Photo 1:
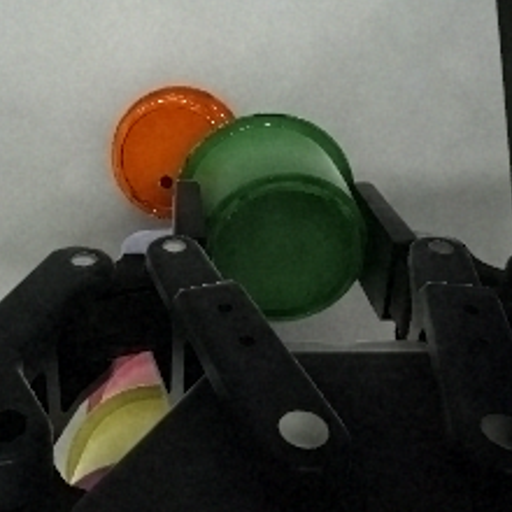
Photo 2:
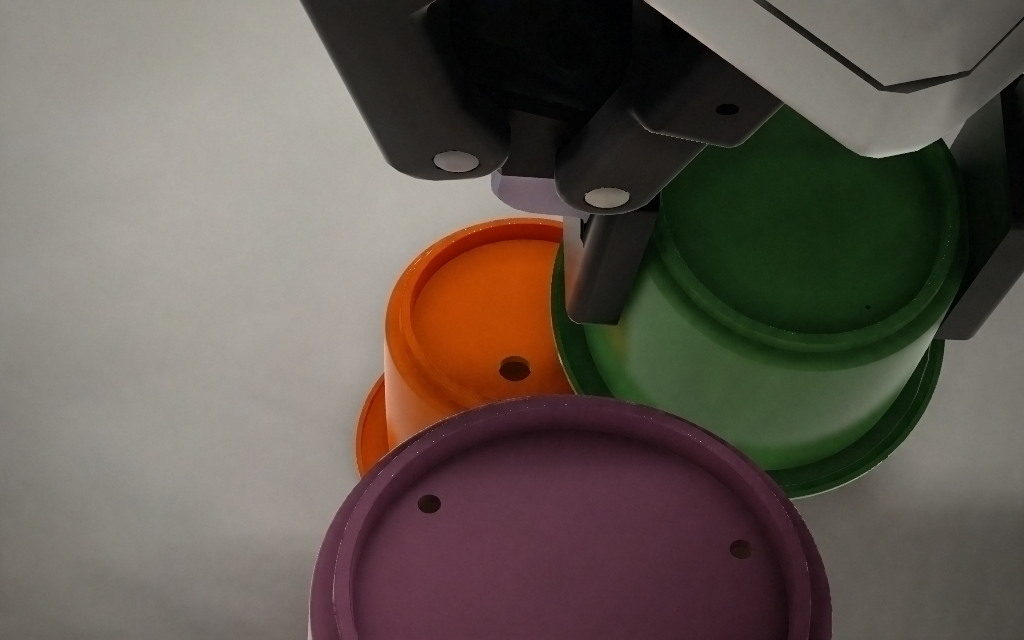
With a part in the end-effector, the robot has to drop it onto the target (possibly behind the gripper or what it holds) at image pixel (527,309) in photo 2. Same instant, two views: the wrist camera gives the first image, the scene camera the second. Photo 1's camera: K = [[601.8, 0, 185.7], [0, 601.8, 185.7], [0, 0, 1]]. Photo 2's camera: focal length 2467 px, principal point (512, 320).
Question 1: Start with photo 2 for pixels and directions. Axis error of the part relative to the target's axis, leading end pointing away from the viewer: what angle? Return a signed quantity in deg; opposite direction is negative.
17

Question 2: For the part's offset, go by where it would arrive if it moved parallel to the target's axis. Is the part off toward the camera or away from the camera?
toward the camera

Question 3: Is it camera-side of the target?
Yes.

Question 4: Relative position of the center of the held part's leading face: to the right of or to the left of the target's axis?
Right

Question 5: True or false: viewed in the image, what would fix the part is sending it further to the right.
False
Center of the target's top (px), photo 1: (171, 158)
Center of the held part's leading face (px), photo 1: (263, 197)
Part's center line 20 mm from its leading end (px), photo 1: (273, 226)
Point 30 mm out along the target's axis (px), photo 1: (162, 164)
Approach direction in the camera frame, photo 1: [0.06, -0.10, 0.99]
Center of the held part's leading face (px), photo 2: (746, 315)
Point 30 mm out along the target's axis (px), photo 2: (532, 164)
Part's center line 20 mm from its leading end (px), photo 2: (777, 255)
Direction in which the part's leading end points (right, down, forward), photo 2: [-0.12, 0.39, 0.91]
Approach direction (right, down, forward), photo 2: [-0.02, 0.65, 0.76]
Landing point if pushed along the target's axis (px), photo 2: (738, 367)
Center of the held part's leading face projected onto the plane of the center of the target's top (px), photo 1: (261, 193)

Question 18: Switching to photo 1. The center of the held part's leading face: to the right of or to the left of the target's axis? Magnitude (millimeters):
29.4 mm right

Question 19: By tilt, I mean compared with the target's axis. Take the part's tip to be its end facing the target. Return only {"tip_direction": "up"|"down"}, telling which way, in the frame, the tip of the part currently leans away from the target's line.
{"tip_direction": "up"}
